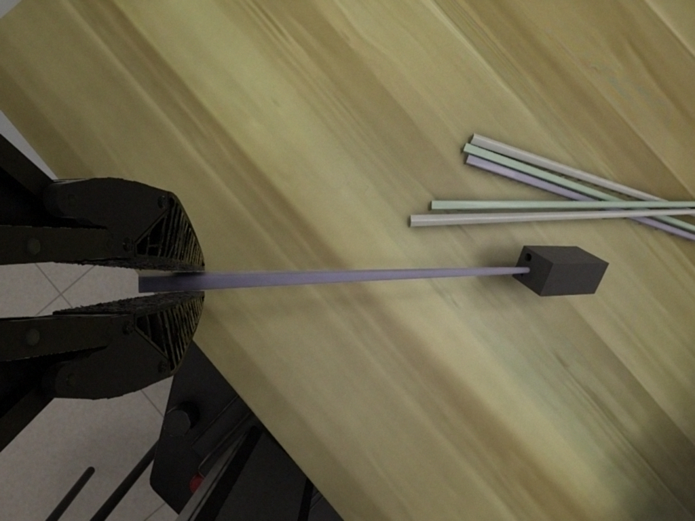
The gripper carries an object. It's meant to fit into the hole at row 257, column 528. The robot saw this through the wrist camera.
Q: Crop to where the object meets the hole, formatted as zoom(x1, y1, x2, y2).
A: zoom(460, 230, 560, 330)
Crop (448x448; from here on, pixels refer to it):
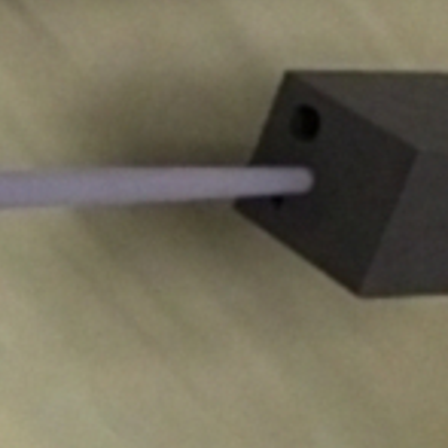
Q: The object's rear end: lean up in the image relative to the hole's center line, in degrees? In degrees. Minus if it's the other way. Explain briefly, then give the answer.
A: Leading end at (304, 179)
50 mm back along its center line: (57, 187)
If it were straight, that would be at (45, 183)
The difference has a component of 3.8 px down in the image
At about 6.94 px/mm, that's 3.8 / 6.94 = 0.5 mm
Its rear end leans asin(0.5 / 50) = 1° that way, so its leading end points up in the image
So: -1
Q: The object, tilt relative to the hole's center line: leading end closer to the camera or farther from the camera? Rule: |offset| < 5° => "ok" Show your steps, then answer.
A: Leading end at (304, 179)
50 mm back along its center line: (57, 187)
If it were straight, that would be at (45, 183)
The difference has a component of 12.1 px closer to the camera
At about 4.62 px/mm, that's 12.1 / 4.62 = 2.6 mm
Its rear end leans asin(2.6 / 50) = 3° that way, so its leading end points farther from the camera
So: ok
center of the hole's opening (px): (304, 123)
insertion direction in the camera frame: [0.92, 0.00, 0.39]
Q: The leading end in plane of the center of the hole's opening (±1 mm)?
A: yes
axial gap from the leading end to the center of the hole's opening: 0.2 mm
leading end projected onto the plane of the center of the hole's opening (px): (305, 179)
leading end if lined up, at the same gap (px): (304, 123)
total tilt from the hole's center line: 3°
